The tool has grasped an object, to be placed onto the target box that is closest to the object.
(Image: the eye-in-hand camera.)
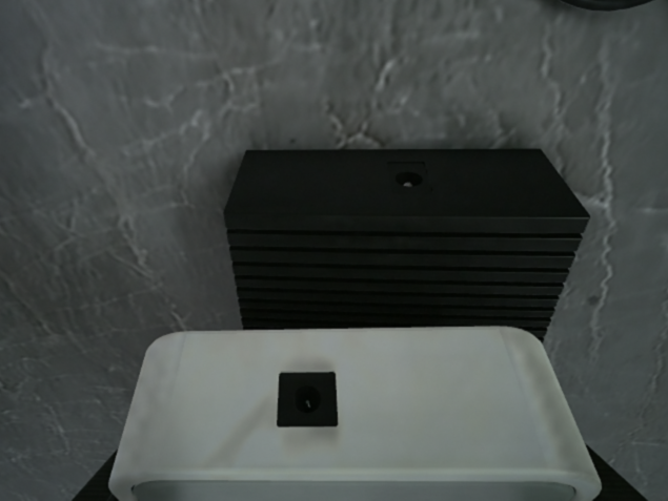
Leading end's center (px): (338, 443)
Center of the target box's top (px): (380, 427)
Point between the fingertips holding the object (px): (339, 437)
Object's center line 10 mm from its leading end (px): (341, 490)
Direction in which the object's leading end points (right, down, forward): [0.02, -0.67, 0.74]
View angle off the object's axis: 70°
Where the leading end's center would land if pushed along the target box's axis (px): (339, 402)

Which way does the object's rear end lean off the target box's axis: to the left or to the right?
Right

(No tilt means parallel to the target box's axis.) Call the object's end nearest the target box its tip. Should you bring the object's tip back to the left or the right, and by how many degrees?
The right, 3°

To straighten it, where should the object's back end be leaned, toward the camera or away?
It should be leaned toward the camera.

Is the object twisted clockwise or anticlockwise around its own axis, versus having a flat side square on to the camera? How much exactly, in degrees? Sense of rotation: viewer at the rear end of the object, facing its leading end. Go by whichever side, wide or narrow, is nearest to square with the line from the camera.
1° clockwise

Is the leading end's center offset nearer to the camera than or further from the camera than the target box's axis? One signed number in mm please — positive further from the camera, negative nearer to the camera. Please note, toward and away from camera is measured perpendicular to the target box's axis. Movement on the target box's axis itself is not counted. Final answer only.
-11.0

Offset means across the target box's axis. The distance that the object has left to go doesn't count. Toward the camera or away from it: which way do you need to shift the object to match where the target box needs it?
Away
